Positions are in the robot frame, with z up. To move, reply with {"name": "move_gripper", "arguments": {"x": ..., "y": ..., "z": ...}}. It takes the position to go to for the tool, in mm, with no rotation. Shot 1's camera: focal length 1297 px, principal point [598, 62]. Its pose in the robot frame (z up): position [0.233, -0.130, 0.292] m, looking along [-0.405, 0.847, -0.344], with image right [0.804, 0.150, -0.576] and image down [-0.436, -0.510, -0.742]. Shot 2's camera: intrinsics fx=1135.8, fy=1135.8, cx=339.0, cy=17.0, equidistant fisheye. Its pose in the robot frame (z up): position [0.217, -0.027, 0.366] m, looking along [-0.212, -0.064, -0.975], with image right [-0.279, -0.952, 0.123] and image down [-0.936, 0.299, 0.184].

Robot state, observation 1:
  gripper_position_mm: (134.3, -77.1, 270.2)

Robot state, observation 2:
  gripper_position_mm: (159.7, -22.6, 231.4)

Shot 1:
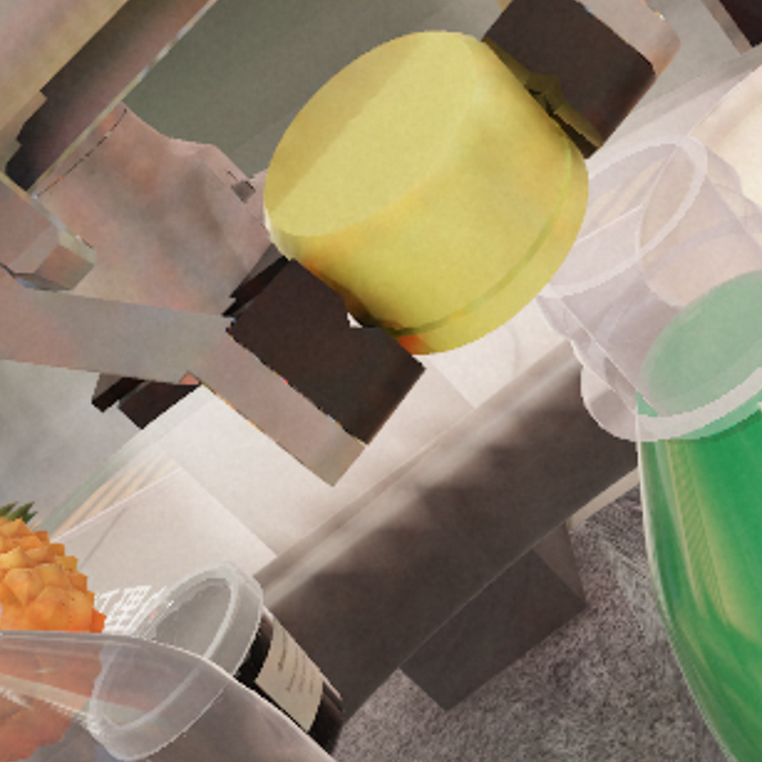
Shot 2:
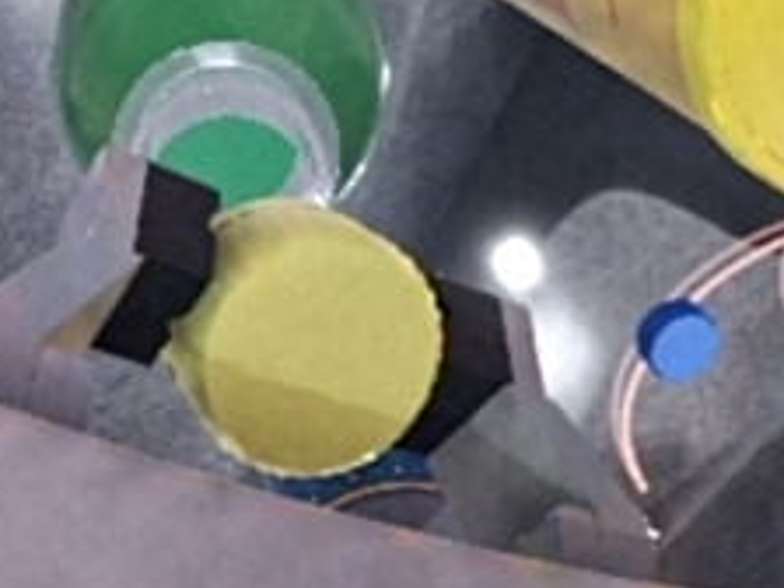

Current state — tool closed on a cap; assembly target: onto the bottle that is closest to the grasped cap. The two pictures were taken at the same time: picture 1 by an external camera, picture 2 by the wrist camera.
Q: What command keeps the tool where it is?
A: {"name": "move_gripper", "arguments": {"x": 159.7, "y": -22.6, "z": 231.4}}
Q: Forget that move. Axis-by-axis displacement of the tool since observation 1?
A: (25.4, 54.5, -38.8)
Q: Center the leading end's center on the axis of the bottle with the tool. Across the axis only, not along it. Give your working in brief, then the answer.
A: Now at (159.7, -22.6, 231.4)
Move by (15.3, 1.3, 0.0)
x: 159.7 + 15.3 = 175.0
y: -22.6 + 1.3 = -21.3
z: 231.4 + 0.0 = 231.4
Answer: {"name": "move_gripper", "arguments": {"x": 175.0, "y": -21.3, "z": 231.4}}
